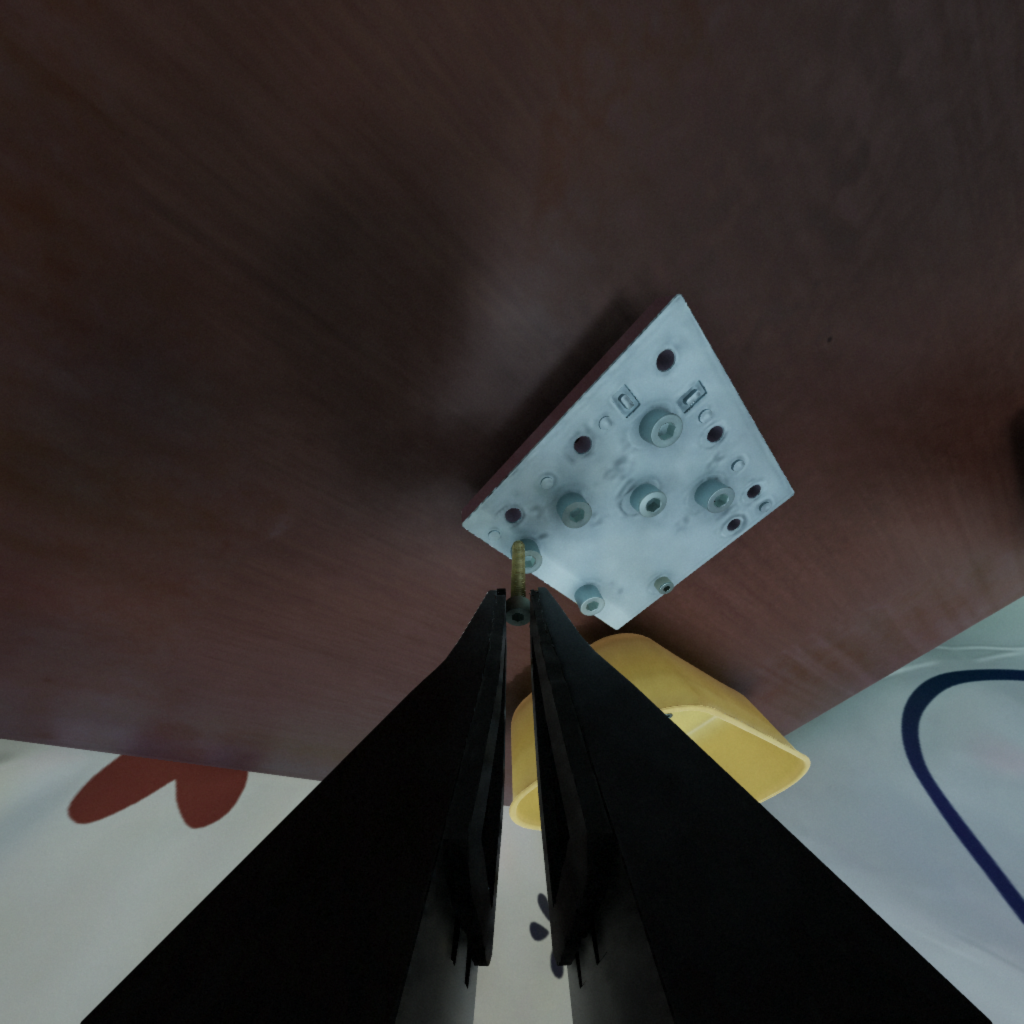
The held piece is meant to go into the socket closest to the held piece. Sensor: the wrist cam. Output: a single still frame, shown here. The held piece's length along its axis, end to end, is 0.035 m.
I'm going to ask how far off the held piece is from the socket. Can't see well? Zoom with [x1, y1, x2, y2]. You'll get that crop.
[450, 500, 600, 650]
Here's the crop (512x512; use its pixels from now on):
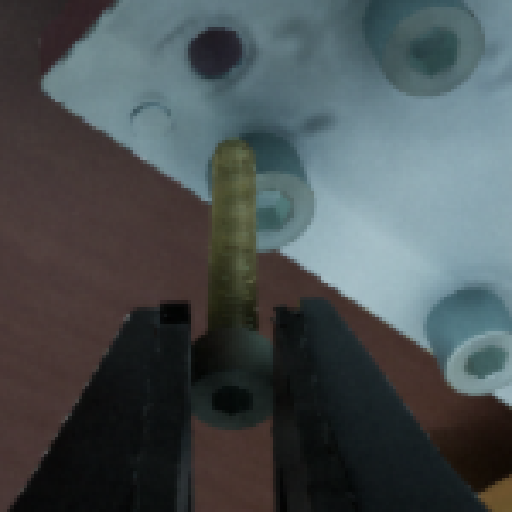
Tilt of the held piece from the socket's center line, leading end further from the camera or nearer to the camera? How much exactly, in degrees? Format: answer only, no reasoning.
nearer, 1.3°
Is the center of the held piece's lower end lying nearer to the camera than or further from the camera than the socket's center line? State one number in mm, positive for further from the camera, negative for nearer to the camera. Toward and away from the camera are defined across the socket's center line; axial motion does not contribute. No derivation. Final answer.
7
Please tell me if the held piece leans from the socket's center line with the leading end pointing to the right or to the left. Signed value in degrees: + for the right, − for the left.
10.7
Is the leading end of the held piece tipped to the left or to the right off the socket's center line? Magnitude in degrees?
right, 10.7°
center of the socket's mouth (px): [216, 53]
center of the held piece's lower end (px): [234, 149]
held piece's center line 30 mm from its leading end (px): [232, 355]
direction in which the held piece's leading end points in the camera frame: [0.02, -0.55, 0.84]
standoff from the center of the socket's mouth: 10 mm
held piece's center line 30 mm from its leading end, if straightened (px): [290, 336]
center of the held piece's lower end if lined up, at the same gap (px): [230, 98]
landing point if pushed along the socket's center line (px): [220, 101]
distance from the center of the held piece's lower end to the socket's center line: 7 mm
